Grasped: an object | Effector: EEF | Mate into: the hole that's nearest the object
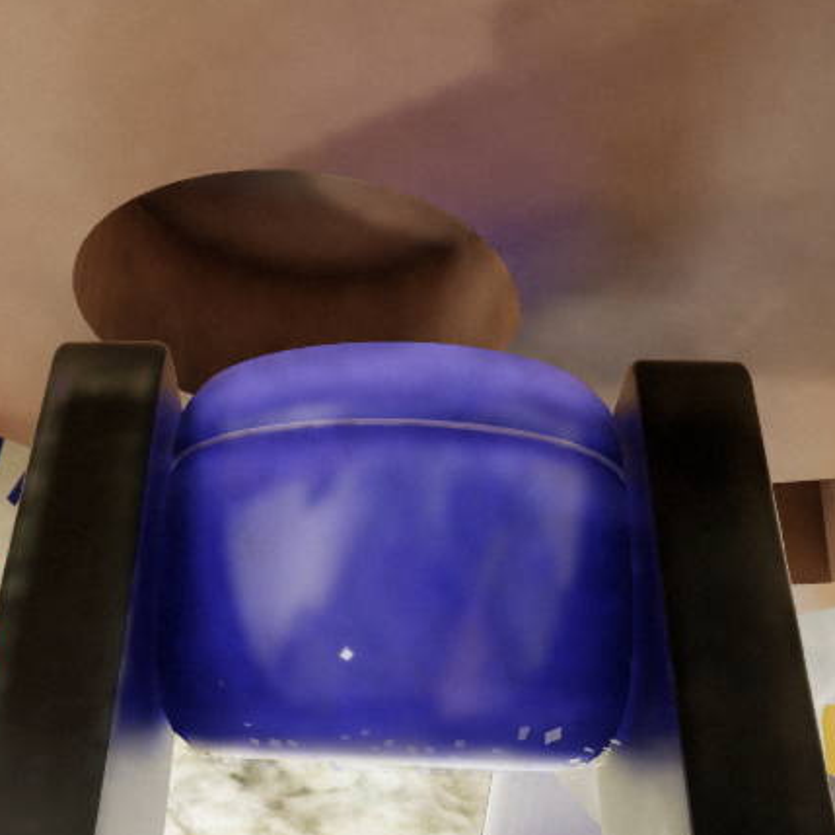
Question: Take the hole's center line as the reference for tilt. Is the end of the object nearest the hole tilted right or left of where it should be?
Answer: left
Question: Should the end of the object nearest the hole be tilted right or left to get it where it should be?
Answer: right
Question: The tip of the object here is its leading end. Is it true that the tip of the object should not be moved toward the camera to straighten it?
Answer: Yes
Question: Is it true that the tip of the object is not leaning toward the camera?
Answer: No
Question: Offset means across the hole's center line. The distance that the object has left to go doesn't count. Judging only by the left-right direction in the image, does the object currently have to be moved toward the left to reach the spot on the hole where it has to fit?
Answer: Yes
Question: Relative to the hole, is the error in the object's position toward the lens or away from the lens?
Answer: Toward the lens
